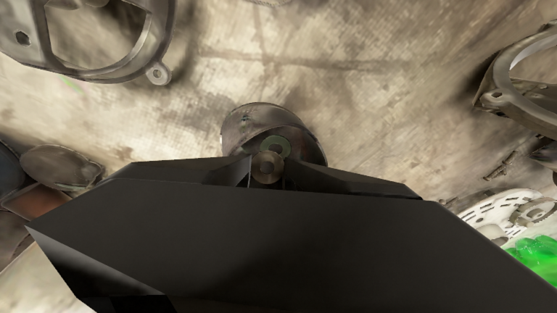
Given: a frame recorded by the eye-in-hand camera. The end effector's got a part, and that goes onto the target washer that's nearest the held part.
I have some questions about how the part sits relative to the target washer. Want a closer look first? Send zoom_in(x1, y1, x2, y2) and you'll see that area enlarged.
zoom_in(210, 110, 310, 210)
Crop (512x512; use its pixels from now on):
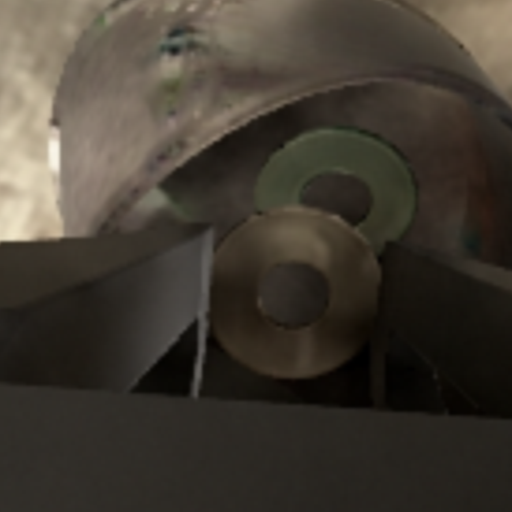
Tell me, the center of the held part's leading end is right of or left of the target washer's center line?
left
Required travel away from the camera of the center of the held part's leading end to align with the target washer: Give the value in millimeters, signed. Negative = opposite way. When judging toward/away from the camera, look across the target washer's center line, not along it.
2.8
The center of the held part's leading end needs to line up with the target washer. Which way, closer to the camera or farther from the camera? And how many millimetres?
farther, 2.8 mm
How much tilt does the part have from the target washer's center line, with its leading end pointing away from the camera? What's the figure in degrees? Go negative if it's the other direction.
20
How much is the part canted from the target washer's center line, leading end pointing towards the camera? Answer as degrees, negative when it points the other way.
-20
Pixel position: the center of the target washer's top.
(337, 203)
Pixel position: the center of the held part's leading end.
(293, 291)
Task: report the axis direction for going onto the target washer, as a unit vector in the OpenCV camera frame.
[-0.06, -0.55, 0.83]
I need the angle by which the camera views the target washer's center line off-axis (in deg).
32°
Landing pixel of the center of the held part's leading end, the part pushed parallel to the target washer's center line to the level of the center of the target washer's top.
(292, 190)
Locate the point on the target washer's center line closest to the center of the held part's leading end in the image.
(346, 305)
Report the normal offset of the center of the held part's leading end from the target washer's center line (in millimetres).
7.5 mm
